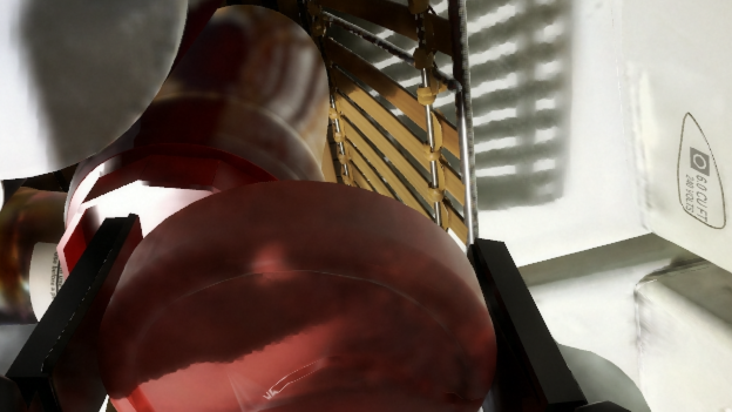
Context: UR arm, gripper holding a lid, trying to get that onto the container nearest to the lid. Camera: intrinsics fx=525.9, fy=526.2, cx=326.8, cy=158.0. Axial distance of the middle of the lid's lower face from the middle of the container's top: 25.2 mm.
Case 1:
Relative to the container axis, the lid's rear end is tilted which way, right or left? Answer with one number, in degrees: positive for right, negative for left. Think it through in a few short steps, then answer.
Leading end at (300, 324)
10 mm back along its center line: (299, 372)
If it were straight, that would be at (297, 372)
The difference has a component of 1.5 px right
At about 5.94 px/mm, that's 1.5 / 5.94 = 0.3 mm
Its rear end leans asin(0.3 / 10) = 2° that way, so its leading end points left
=> 2
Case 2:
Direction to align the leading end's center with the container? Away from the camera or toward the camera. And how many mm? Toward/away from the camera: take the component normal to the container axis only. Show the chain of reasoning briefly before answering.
Leading end at (300, 324), container at (183, 280)
Gap along the axis ≈ 25.2 mm
Pushed straight on, it lands at (306, 233)
Its miss has a component of 68.1 px toward the camera
Scale that way ≈ 3.19 px/mm
Offset = 68.1 / 3.19 = 21.3 mm
=> away, 21.3 mm
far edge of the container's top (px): (173, 356)
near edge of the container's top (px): (196, 183)
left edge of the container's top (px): (57, 258)
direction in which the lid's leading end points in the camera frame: [-0.01, -0.54, 0.84]
